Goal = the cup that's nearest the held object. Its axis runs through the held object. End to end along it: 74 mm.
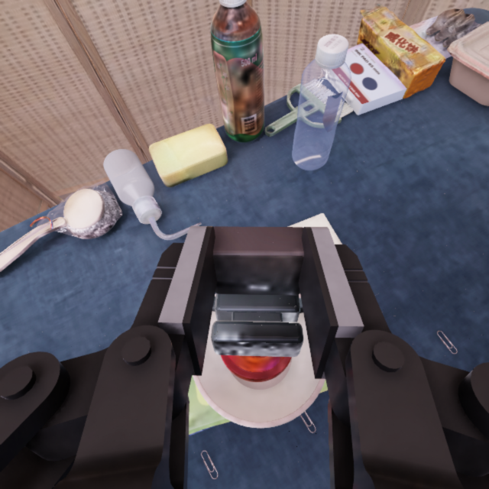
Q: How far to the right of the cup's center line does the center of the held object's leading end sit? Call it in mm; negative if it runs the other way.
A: -1.0
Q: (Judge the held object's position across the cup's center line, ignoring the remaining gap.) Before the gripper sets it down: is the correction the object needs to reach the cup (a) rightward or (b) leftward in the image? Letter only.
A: a
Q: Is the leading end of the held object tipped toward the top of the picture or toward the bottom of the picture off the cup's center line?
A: down
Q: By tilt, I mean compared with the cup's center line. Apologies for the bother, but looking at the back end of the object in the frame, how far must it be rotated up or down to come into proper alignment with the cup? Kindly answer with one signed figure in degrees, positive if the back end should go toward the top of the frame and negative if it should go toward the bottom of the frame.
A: -19°
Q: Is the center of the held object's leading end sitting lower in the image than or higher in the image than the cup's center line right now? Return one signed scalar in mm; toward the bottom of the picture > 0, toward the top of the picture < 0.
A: -0.3
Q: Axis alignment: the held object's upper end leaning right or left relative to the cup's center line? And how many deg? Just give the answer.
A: 3° right
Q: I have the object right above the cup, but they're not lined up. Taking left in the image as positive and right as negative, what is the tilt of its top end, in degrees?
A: -3°
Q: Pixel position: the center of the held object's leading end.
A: [256, 344]
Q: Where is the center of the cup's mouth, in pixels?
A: [258, 345]
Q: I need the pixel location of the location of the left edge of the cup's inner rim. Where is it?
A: [194, 346]
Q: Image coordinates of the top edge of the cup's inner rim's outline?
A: [257, 282]
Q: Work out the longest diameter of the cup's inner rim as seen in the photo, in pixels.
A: 139
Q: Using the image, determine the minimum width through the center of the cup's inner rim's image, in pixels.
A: 129
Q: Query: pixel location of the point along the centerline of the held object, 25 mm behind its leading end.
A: [256, 321]
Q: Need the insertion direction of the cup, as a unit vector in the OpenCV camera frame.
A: [0.07, 0.40, 0.92]
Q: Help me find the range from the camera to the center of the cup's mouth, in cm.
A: 15.8 cm
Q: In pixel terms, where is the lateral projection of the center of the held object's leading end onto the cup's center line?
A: [258, 344]
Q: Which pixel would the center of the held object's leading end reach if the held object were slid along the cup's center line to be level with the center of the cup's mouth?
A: [256, 345]
